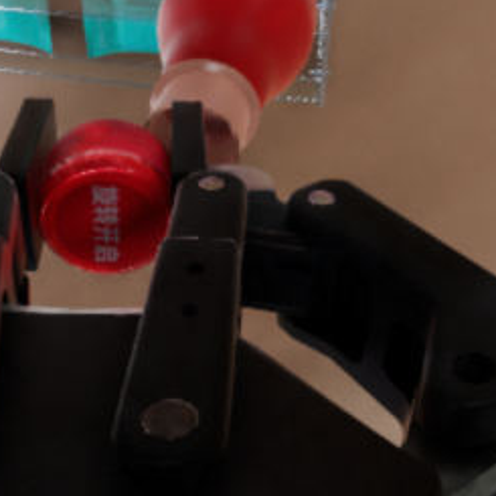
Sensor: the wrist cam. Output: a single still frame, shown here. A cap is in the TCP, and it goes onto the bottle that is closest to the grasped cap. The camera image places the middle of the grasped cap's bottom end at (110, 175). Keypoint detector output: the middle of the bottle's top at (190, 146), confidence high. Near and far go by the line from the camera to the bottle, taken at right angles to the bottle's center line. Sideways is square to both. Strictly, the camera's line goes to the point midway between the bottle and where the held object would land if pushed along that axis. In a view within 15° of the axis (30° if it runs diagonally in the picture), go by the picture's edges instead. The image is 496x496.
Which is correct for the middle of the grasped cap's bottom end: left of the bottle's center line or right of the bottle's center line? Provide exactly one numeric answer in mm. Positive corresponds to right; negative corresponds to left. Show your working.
Leading end at (110, 175), bottle at (190, 146)
Gap along the axis ≈ 19.1 mm
Pushed straight on, it lands at (134, 132)
Its miss has a component of 56.2 px left
Scale that way ≈ 4.24 px/mm
Offset = 56.2 / 4.24 = 13.3 mm
Answer: -13.3
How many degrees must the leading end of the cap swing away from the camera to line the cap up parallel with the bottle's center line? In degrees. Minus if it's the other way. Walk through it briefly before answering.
Leading end at (110, 175)
10 mm back along its center line: (108, 199)
If it were straight, that would be at (95, 201)
The difference has a component of 5.8 px towards the camera
At about 3.7 px/mm, that's 5.8 / 3.7 = 1.6 mm
Its tail end leans asin(1.6 / 10) = 9° that way, so its leading end points away from the camera
Answer: -9
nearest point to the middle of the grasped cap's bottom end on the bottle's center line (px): (171, 191)
